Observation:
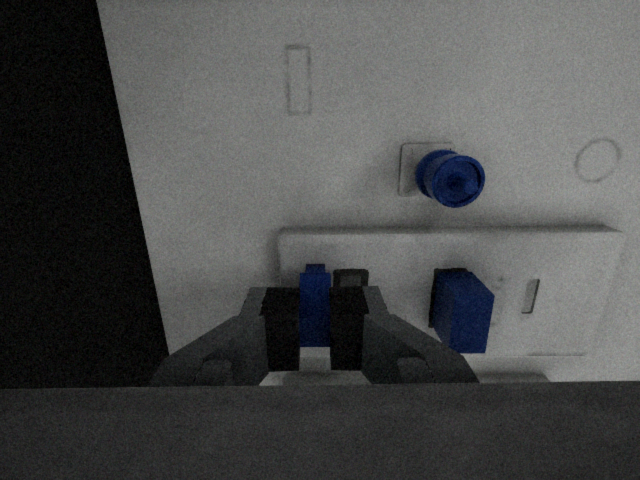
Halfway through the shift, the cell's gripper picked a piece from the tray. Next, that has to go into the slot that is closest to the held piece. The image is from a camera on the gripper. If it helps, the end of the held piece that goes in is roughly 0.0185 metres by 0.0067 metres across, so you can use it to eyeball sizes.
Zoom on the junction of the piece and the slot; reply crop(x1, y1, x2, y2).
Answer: crop(230, 200, 370, 340)
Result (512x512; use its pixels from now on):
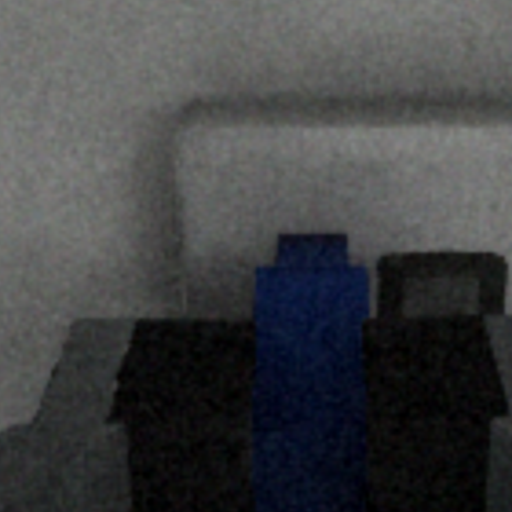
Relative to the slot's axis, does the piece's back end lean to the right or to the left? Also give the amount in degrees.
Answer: 1° right
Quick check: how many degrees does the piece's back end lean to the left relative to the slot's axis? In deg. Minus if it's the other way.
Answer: -1
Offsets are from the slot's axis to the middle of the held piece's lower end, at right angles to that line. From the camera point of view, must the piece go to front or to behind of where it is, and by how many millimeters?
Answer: To behind, 5.9 mm
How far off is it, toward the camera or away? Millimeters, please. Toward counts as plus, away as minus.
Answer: +5.9 mm
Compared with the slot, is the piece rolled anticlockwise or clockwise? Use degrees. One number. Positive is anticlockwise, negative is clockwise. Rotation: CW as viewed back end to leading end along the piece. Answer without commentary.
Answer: -1
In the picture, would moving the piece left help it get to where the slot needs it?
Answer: No
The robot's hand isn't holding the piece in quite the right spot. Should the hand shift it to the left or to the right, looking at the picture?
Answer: It should shift it to the right.
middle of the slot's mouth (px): (440, 365)
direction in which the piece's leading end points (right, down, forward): [-0.01, -0.35, 0.94]
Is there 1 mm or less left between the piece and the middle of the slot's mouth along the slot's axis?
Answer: yes
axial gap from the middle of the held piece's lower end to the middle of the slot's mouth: 0.5 mm
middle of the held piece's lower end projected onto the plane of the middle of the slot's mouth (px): (312, 316)
